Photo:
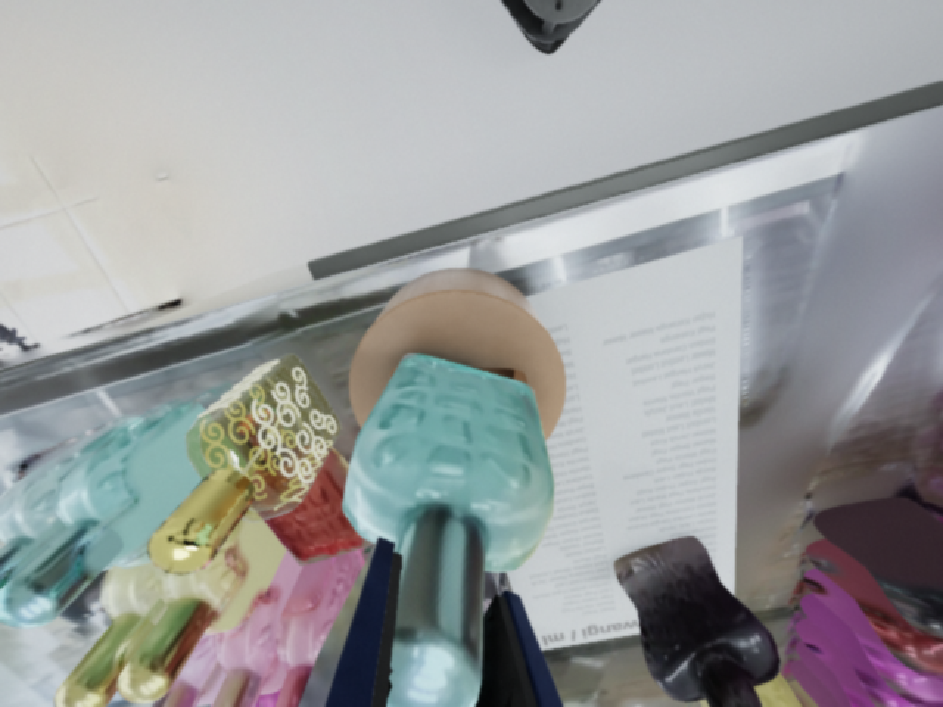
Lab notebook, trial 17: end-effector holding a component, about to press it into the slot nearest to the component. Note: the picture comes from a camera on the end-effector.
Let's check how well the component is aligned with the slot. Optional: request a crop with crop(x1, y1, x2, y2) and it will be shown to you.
crop(150, 157, 700, 707)
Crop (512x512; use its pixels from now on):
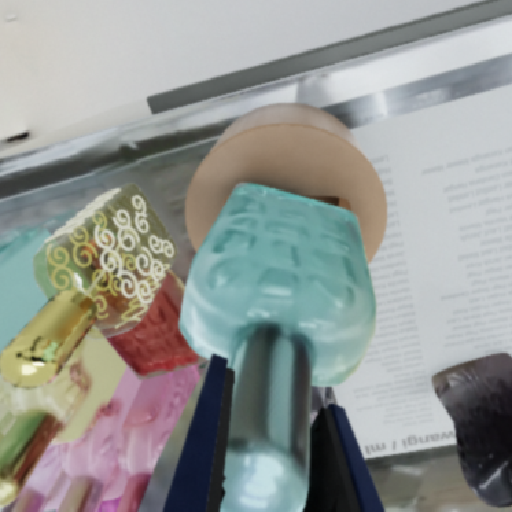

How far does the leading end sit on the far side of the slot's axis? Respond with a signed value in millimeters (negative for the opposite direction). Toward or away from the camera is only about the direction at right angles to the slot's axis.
-5.1

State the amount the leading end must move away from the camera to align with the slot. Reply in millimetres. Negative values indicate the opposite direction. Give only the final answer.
5.1

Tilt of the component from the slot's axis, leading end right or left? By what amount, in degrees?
4° right

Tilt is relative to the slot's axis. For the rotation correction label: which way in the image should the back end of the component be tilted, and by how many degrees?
Right, 4°

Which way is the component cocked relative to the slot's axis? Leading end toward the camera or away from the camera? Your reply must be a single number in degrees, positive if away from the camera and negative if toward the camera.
1

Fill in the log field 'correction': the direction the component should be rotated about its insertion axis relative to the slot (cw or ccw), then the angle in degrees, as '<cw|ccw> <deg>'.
ccw 14

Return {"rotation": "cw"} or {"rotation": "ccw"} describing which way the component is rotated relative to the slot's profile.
{"rotation": "cw"}

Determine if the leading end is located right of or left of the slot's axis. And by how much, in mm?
2.5 mm right
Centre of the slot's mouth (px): (286, 222)
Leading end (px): (292, 219)
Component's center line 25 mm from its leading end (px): (287, 248)
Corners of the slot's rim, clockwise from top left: (221, 193), (352, 196), (346, 250), (224, 247)
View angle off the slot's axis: 30°
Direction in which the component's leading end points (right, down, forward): [0.05, -0.37, 0.93]
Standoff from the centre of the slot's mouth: 5.6 mm
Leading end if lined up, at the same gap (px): (286, 228)
